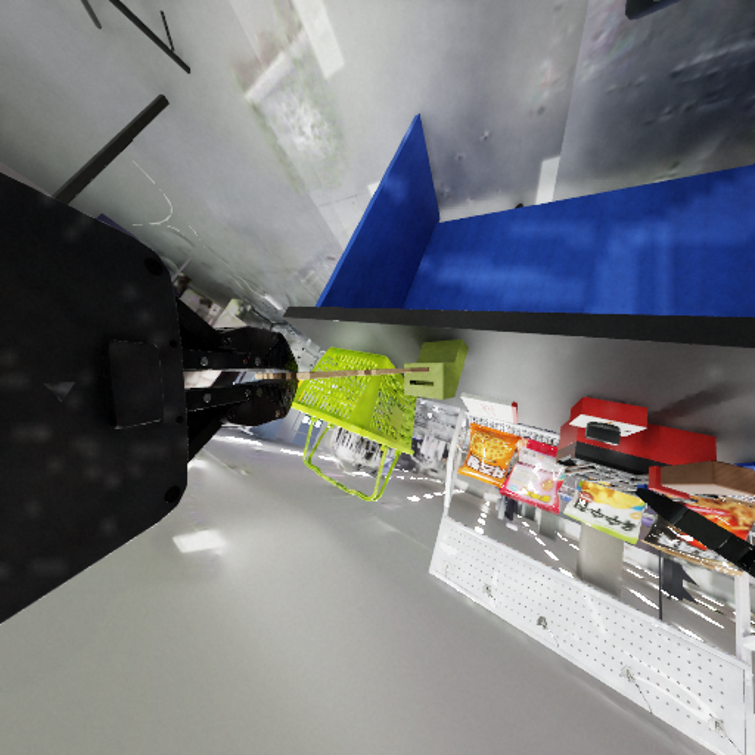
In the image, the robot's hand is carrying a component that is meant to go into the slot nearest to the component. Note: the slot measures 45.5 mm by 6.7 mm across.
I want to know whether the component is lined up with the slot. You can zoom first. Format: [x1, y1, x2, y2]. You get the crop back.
[270, 300, 440, 470]
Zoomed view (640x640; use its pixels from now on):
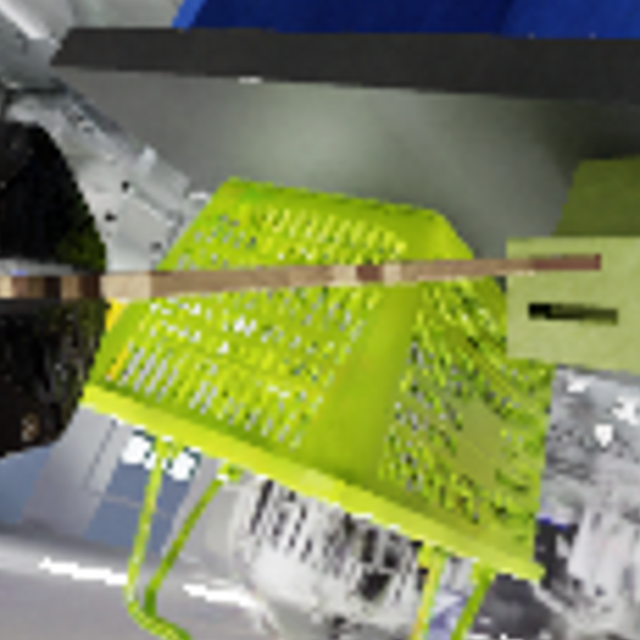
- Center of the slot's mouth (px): (570, 313)
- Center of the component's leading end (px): (528, 262)
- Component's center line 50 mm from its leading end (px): (438, 267)
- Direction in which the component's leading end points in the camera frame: [0.73, -0.05, 0.68]
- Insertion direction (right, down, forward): [0.76, -0.06, 0.65]
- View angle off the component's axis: 39°
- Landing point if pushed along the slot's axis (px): (549, 261)
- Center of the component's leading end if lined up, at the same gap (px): (549, 315)
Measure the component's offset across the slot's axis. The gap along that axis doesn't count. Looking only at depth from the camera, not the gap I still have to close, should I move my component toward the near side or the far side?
Toward the near side.
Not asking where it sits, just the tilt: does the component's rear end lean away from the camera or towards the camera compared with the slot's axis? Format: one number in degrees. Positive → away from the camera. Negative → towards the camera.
-2
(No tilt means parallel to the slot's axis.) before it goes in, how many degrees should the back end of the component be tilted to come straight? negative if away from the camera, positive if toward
-2°
